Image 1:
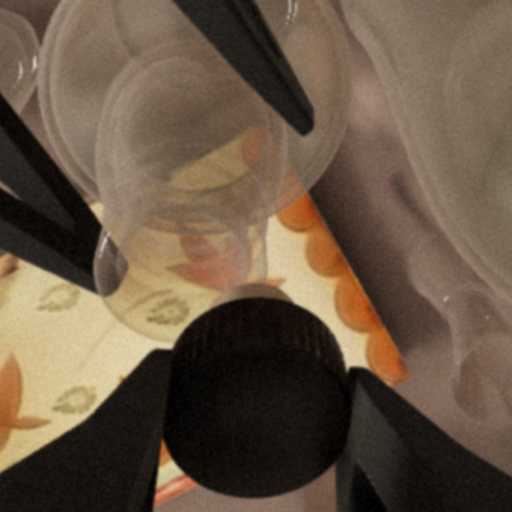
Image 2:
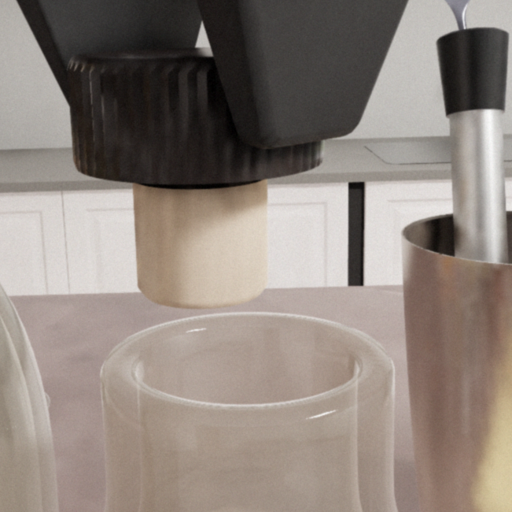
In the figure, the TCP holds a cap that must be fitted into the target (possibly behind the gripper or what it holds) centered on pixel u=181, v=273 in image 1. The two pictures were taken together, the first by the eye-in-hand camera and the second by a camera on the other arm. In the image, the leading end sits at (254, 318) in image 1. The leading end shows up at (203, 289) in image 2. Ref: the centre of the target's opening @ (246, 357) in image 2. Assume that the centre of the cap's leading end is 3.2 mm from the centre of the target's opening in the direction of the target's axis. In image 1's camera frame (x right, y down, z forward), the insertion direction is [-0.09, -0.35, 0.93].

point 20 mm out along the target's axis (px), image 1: (174, 342)
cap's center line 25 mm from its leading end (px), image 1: (257, 415)
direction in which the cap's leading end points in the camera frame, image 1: [-0.08, -0.34, 0.94]
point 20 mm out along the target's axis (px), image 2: (241, 164)
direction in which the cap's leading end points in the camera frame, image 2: [0.02, 0.97, 0.26]
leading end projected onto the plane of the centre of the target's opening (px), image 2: (204, 315)
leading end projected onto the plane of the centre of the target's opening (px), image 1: (253, 307)
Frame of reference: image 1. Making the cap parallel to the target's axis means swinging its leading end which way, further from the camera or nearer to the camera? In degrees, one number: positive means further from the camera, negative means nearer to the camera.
0
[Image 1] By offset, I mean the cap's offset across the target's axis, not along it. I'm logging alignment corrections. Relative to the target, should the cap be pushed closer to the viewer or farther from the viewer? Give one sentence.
It should be pushed closer to the viewer.
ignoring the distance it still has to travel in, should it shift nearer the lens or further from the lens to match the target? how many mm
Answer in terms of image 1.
nearer the lens, 7.2 mm
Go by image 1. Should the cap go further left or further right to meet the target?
left
